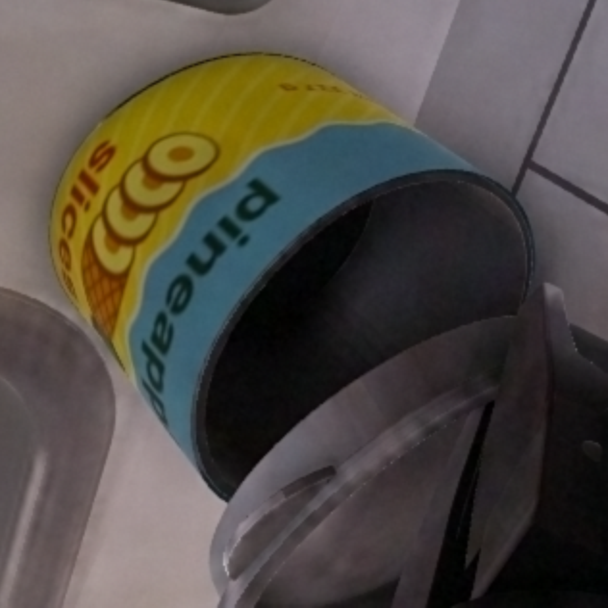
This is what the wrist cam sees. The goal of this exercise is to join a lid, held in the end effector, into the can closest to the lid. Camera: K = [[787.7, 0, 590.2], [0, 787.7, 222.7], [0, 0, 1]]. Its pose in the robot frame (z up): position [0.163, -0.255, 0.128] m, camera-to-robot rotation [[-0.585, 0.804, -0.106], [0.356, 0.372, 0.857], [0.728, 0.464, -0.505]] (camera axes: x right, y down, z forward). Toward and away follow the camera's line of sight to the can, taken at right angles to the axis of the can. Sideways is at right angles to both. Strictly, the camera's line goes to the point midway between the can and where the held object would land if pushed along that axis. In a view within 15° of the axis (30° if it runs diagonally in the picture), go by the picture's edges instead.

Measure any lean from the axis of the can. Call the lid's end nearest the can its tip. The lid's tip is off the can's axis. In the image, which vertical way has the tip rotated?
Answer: Up

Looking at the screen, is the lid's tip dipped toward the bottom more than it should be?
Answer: No

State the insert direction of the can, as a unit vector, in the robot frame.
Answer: [0.00, 0.00, -1.00]

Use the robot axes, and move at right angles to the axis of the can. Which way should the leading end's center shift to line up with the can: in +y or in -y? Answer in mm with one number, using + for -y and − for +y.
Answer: -3

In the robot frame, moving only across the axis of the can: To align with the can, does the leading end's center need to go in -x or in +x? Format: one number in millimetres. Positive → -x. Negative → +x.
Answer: 9

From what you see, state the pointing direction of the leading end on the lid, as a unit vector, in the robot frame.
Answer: [-0.19, 0.01, -0.98]

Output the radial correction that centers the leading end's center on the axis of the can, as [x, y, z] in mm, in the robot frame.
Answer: [-8.9, 2.5, 0.0]

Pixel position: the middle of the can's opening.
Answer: [391, 348]

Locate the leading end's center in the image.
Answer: [422, 466]

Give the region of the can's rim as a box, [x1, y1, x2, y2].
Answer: [206, 180, 526, 503]

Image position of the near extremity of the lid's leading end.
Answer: [330, 393]

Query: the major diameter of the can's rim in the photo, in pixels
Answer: 394 px

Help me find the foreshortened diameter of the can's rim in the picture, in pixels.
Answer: 226 px

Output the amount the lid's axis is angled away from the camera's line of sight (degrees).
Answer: 64°

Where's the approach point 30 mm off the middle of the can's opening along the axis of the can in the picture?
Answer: [517, 463]

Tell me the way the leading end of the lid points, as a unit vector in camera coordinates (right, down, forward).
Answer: [-0.60, -0.61, 0.52]

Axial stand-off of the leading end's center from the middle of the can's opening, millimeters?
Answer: 19 mm

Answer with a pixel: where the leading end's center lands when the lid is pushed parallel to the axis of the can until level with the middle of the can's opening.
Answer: [347, 391]

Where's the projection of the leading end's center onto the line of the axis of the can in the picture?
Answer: [467, 418]
